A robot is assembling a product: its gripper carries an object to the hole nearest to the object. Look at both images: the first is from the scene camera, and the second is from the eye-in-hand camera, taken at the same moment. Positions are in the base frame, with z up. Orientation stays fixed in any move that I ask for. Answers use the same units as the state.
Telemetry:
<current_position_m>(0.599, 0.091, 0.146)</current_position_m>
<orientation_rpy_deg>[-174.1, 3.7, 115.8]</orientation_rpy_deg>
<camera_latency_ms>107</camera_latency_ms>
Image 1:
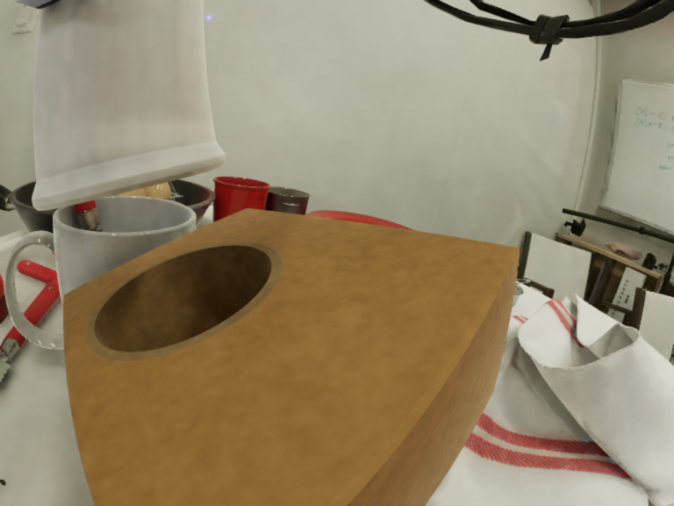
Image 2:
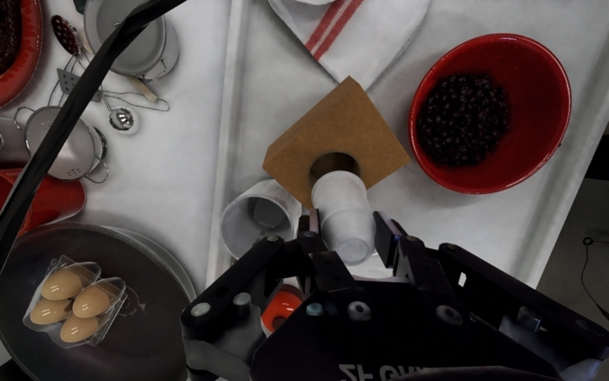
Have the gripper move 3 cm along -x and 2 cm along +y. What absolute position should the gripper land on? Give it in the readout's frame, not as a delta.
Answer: (0.569, 0.111, 0.146)
